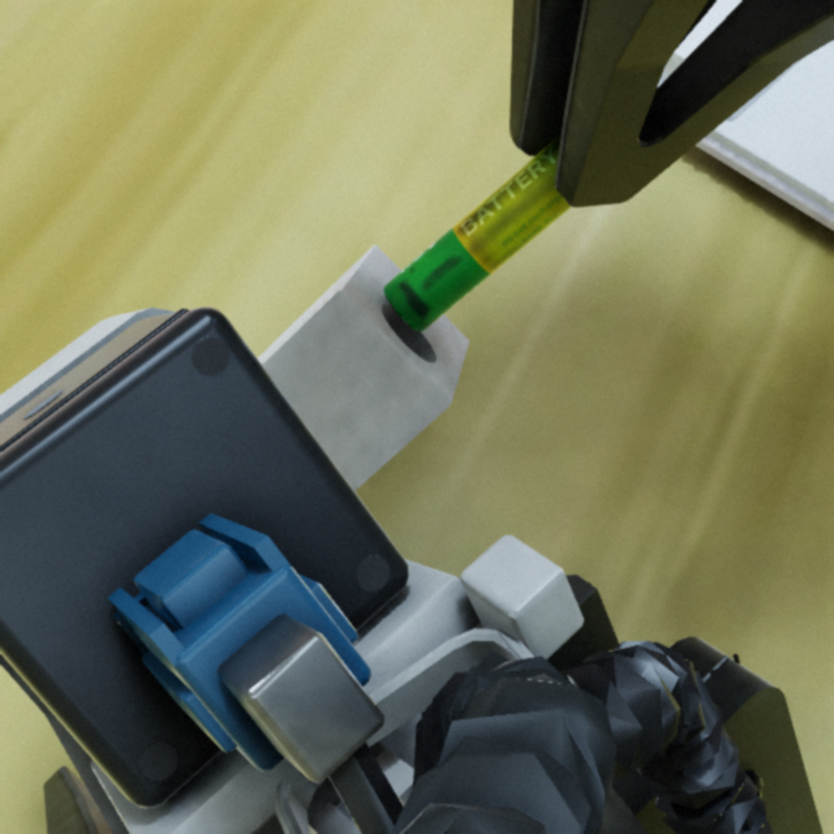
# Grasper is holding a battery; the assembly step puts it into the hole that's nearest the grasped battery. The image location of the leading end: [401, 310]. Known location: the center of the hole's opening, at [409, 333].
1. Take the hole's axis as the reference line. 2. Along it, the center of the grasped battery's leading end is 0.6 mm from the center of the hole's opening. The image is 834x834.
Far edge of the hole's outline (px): [416, 326]
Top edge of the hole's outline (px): [382, 304]
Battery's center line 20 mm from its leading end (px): [489, 235]
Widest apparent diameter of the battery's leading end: 60 px
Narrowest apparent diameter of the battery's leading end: 12 px
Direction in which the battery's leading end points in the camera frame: [-0.75, 0.62, 0.24]
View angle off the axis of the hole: 75°
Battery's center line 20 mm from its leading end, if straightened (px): [485, 231]
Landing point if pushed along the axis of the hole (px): [399, 312]
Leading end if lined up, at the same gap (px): [411, 331]
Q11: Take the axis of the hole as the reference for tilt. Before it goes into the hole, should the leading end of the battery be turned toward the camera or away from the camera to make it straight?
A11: away
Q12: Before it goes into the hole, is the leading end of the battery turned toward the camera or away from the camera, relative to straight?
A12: toward
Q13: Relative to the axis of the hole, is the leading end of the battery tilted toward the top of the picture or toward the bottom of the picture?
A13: Up
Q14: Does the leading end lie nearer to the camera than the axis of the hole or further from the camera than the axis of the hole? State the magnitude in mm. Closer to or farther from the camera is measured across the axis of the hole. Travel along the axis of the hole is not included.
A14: 4 mm further
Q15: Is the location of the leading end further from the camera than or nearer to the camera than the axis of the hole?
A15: Further
